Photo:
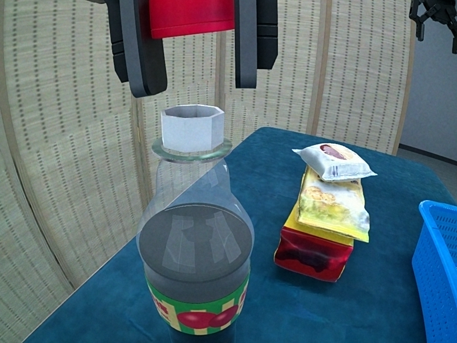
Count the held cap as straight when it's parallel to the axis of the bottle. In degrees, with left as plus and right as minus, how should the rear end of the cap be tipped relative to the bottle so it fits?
-8°
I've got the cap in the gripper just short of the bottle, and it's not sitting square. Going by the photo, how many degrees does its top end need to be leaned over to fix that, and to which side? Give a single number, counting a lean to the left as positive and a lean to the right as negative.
-8°
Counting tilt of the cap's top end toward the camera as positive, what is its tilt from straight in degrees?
9°
